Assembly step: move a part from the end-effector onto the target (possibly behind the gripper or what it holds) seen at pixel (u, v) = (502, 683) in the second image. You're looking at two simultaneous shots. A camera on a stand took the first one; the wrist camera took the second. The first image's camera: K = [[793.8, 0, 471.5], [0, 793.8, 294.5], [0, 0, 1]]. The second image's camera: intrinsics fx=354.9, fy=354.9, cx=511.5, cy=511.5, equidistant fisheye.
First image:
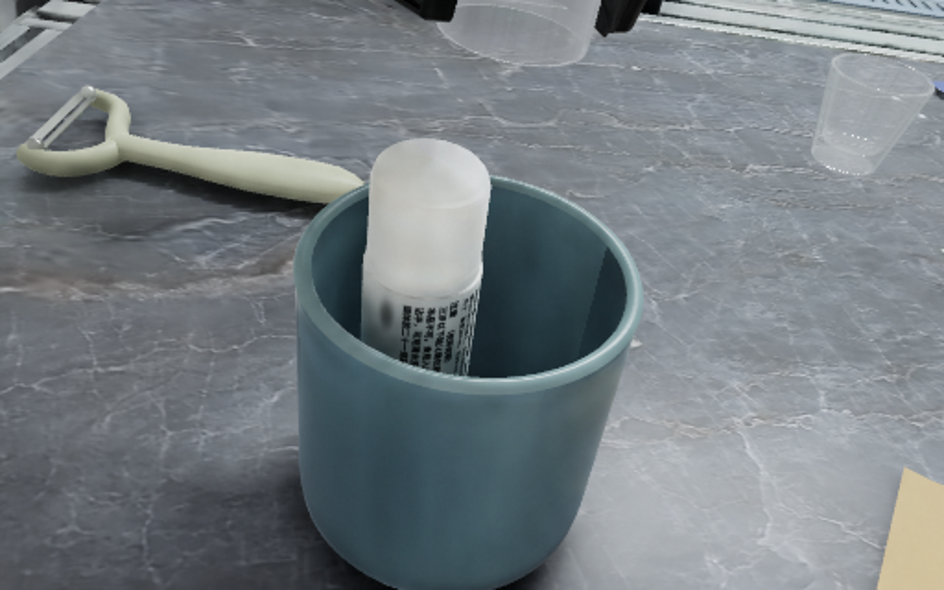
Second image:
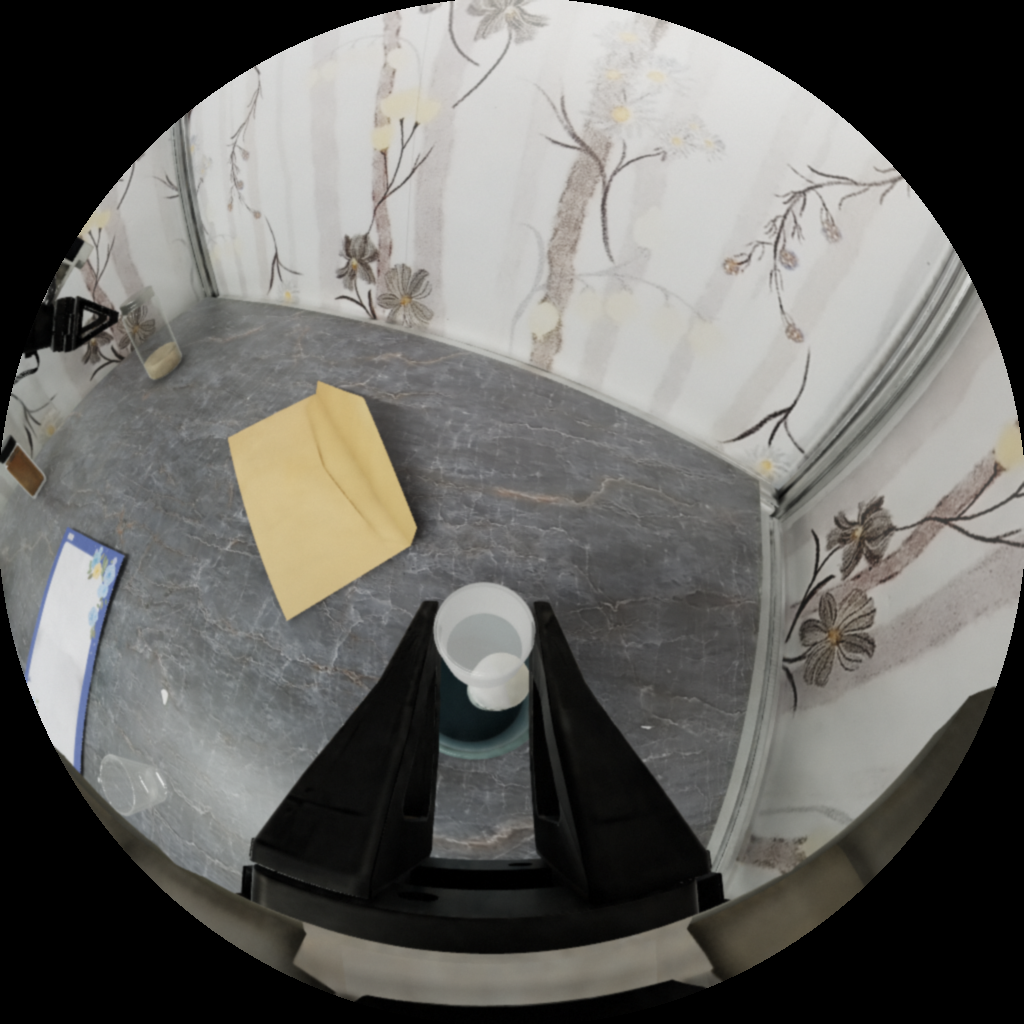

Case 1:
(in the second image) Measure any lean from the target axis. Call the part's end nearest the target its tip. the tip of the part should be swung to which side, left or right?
left
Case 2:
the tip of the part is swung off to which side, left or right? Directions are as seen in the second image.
right
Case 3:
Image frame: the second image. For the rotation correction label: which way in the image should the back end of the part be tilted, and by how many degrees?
Right, 4°
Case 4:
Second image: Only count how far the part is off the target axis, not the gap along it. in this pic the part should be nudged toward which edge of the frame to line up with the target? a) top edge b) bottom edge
b
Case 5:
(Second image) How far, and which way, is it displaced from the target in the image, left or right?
9 mm left
